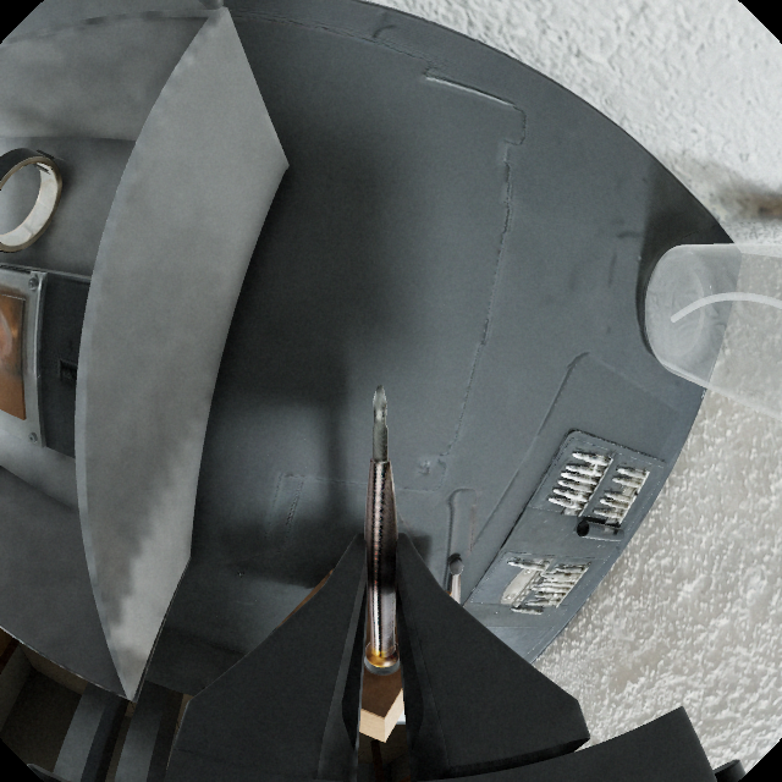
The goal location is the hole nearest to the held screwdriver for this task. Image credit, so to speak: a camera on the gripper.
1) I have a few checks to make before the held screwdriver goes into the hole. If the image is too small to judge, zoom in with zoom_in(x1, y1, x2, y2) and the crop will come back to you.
zoom_in(330, 570, 460, 700)
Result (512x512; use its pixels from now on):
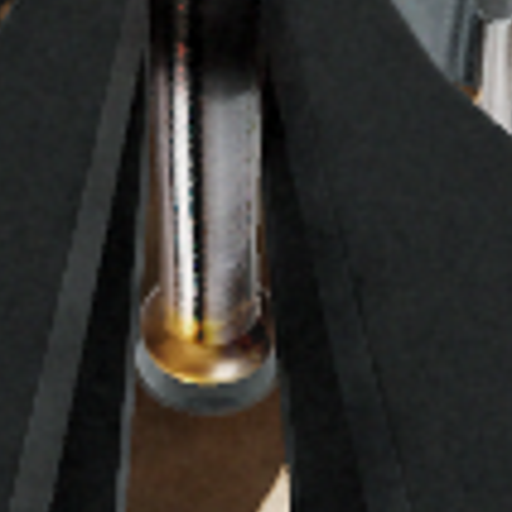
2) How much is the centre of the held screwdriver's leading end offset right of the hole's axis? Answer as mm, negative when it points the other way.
0.2
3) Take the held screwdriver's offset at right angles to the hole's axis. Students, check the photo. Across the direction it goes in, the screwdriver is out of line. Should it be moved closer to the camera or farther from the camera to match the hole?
Farther
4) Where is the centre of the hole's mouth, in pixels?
(208, 353)
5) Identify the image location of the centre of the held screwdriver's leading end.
(210, 336)
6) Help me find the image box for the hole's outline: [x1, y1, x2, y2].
[137, 299, 280, 409]
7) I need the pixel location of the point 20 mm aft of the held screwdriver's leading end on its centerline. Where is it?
(208, 225)
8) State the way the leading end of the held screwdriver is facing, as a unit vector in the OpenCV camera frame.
[-0.01, 0.96, 0.27]
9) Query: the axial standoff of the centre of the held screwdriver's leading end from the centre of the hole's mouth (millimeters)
6.0
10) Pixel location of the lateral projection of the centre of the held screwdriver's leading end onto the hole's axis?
(208, 324)
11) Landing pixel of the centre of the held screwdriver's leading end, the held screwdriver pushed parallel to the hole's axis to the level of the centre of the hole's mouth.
(210, 364)
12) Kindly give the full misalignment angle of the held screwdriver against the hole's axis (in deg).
1
